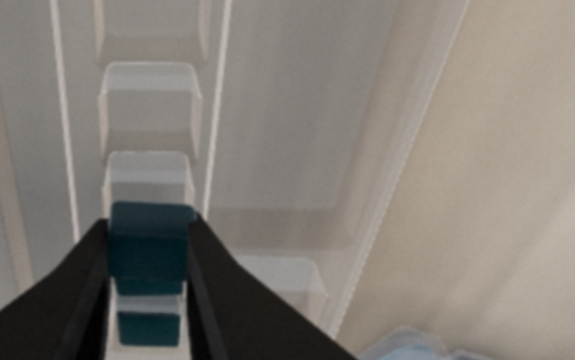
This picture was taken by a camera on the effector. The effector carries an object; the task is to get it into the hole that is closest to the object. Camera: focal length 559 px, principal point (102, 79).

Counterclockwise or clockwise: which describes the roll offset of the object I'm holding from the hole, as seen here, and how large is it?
Clockwise, 3.5°.
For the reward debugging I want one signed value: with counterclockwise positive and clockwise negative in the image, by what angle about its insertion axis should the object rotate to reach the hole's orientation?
3.5°
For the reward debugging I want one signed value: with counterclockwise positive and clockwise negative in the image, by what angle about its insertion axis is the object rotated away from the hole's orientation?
-3.5°
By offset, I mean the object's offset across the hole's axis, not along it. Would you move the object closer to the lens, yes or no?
Yes
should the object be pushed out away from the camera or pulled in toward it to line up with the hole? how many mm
pulled in toward the camera, 2 mm
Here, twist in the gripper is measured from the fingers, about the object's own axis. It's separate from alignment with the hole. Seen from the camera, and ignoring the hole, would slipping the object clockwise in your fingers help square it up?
No
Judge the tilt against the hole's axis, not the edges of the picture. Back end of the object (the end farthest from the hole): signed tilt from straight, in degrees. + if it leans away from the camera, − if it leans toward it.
2.3°
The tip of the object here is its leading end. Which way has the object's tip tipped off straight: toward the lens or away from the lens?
Toward the lens, by 2.3°.
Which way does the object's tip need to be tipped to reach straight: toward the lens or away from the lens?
Away from the lens, by 2.3°.
